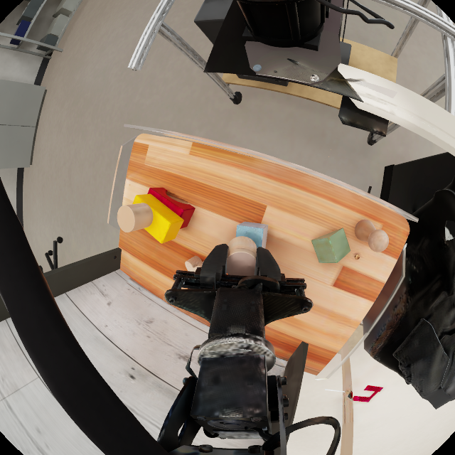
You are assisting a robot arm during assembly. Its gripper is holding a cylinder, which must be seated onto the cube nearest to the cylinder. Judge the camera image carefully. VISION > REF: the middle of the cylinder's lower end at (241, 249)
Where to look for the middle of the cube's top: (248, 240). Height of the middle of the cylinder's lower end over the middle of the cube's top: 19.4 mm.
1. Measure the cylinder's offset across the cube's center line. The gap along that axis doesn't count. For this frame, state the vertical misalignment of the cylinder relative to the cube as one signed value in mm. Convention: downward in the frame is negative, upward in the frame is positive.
-4.1 mm
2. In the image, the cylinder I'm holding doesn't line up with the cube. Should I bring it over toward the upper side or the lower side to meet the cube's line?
upper
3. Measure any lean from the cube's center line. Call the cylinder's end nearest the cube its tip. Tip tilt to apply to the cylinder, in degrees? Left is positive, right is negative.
-16°
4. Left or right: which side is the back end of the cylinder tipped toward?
Right
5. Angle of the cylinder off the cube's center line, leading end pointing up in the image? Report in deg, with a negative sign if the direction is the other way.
12
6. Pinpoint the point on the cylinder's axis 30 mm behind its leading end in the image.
(241, 266)
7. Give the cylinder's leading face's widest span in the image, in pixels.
30 px
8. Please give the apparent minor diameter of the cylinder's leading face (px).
26 px
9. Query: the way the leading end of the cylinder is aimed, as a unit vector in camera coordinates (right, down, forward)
[0.08, -0.39, 0.92]
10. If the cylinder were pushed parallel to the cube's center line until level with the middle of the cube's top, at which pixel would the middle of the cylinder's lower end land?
(247, 244)
